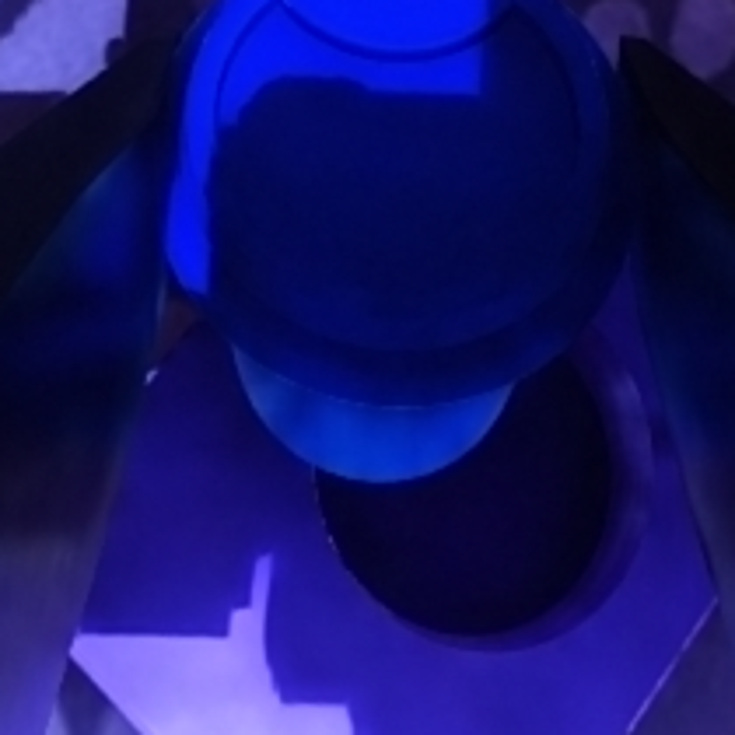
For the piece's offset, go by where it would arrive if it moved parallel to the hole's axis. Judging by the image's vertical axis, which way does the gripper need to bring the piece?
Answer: Down

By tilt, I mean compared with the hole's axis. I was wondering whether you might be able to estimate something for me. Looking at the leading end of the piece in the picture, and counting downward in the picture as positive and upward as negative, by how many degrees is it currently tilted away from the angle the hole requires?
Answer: +15°

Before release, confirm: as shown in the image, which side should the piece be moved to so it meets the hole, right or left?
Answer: Right

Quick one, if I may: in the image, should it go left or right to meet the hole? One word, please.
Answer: right
